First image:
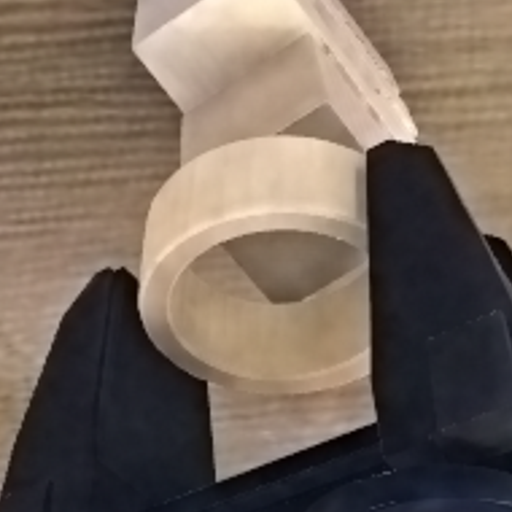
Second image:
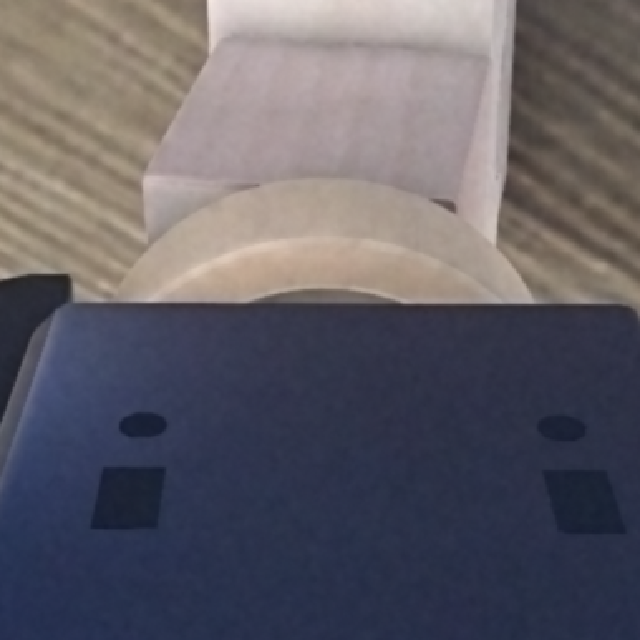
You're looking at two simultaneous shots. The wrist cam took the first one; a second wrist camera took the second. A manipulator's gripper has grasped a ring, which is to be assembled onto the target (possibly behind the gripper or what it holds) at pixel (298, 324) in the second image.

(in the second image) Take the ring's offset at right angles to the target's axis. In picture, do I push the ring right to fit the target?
No
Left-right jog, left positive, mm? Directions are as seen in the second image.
4.0 mm
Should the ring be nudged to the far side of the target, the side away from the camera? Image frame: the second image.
No
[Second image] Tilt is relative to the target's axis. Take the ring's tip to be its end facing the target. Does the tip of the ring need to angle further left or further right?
Further right
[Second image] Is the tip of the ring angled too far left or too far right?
Too far left
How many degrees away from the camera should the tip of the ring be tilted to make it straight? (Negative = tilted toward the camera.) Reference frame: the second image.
-14°
